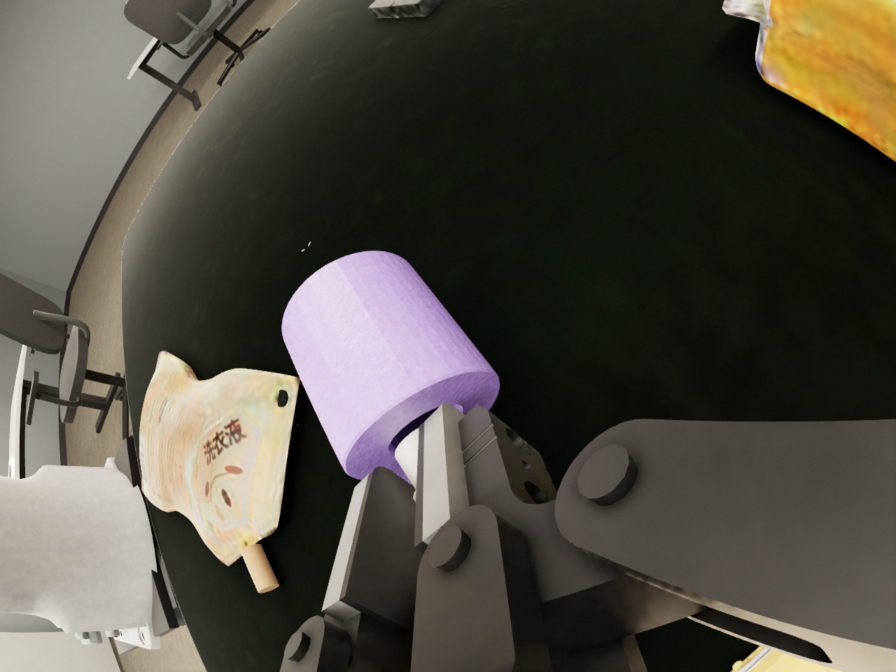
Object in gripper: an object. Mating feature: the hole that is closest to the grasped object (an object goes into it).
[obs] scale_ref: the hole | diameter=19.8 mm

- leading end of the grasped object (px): (421, 437)
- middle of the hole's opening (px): (426, 431)
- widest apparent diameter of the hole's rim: 86 px
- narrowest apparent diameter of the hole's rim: 30 px
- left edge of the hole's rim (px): (389, 454)
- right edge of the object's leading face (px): (449, 419)
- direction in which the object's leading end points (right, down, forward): [-0.55, -0.68, 0.48]

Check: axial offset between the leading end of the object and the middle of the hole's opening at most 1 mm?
yes
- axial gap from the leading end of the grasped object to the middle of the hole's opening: 0.7 mm
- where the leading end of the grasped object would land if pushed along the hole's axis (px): (420, 435)

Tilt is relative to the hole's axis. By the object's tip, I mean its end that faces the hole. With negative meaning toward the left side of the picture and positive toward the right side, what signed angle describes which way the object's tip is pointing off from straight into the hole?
-2°
